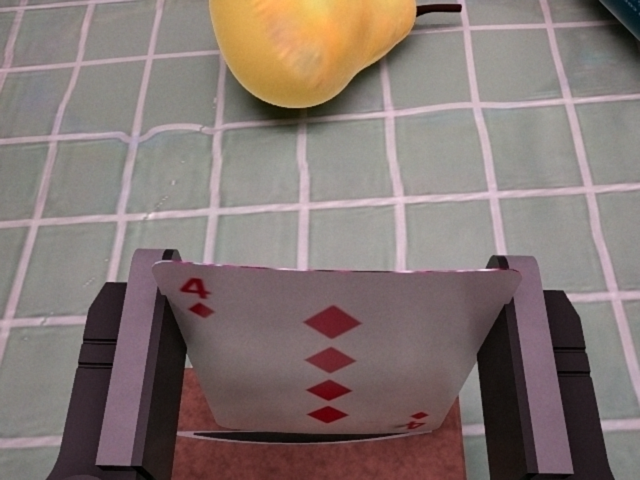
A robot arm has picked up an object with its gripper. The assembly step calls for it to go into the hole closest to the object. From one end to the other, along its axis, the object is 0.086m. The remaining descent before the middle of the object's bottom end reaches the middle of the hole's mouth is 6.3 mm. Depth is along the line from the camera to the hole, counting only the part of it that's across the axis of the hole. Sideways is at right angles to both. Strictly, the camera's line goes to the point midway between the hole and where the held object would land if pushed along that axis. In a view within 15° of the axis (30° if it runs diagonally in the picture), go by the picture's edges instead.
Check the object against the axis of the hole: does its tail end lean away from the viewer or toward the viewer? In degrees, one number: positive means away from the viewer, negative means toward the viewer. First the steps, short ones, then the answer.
Bottom at (328,431)
50 mm back along its center line: (332,358)
If it were straight, that would be at (304,358)
The difference has a component of 10.2 px toward the viewer
At about 4.83 px/mm, that's 10.2 / 4.83 = 2.1 mm
Its tail end leans asin(2.1 / 50) = 2° that way, so its bottom points away from the viewer
Final answer: -2
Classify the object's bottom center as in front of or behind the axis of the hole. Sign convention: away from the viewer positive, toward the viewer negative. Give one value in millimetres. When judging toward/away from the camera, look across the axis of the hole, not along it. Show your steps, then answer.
Bottom at (328,431), hole at (299,437)
Gap along the axis ≈ 6.3 mm
Pushed straight in, it lands at (330,437)
Its miss has a component of 12.4 px toward the viewer
Scale that way ≈ 3.74 px/mm
Offset = 12.4 / 3.74 = 3.3 mm
Final answer: -3.3
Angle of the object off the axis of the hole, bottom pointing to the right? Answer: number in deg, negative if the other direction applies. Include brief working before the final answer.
Bottom at (328,431)
50 mm back along its center line: (332,358)
If it were straight, that would be at (304,358)
The difference has a component of 24.9 px to the right
At about 5.16 px/mm, that's 24.9 / 5.16 = 4.8 mm
Its tail end leans asin(4.8 / 50) = 6° that way, so its bottom points to the left
Final answer: -6
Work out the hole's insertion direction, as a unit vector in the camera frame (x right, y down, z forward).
[0.10, 0.52, 0.85]
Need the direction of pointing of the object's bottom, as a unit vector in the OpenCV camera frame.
[0.00, 0.52, 0.85]
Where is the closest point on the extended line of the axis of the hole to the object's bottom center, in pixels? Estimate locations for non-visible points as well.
(296,430)
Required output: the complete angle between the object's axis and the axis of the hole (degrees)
6
